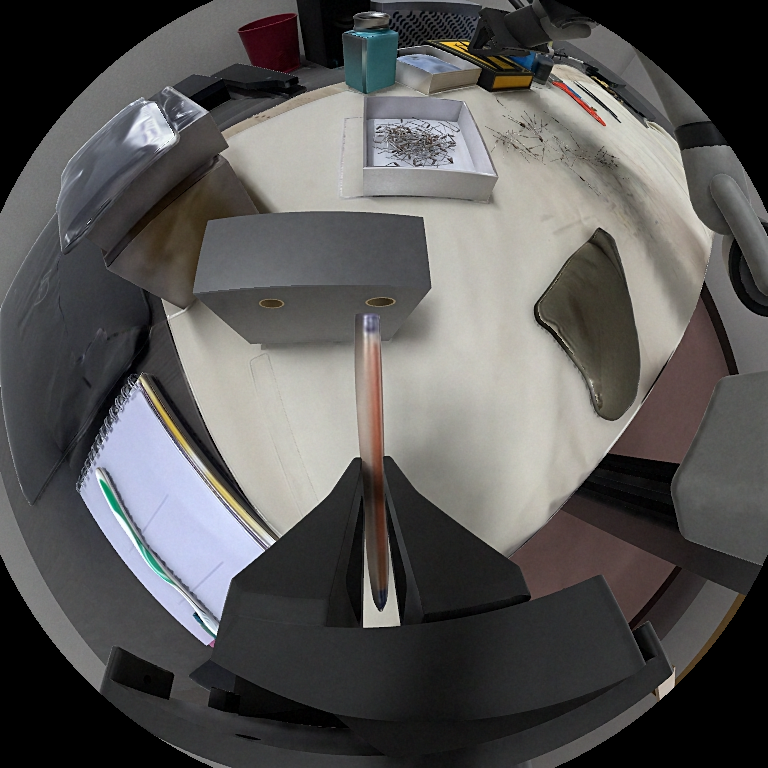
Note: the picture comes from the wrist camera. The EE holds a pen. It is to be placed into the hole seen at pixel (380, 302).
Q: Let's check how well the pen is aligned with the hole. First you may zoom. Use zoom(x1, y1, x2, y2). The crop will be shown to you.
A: zoom(240, 220, 440, 420)
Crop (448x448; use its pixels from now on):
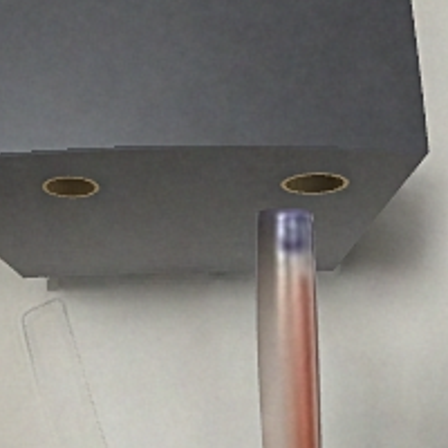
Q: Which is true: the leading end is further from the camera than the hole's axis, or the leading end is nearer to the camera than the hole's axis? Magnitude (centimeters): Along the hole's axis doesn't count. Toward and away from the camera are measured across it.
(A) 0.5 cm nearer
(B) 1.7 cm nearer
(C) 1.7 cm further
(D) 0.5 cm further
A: B
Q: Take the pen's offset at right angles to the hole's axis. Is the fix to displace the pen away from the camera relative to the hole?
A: Yes
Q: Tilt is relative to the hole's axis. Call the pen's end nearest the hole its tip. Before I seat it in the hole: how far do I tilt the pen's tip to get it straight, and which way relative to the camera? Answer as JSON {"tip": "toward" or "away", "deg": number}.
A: {"tip": "away", "deg": 10}
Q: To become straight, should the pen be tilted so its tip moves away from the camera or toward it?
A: It should be tilted so its tip moves away from the camera.
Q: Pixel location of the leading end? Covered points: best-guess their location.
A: (284, 211)
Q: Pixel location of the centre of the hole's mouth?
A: (314, 184)
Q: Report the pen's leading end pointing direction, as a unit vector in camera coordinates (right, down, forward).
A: [-0.03, -1.00, -0.09]
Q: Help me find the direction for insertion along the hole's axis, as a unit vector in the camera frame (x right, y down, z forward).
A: [-0.04, -1.00, 0.09]
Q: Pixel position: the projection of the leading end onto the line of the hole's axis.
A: (317, 238)
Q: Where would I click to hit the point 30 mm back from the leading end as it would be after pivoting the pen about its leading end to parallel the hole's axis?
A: (291, 391)
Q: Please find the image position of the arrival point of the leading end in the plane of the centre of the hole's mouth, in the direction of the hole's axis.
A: (283, 149)
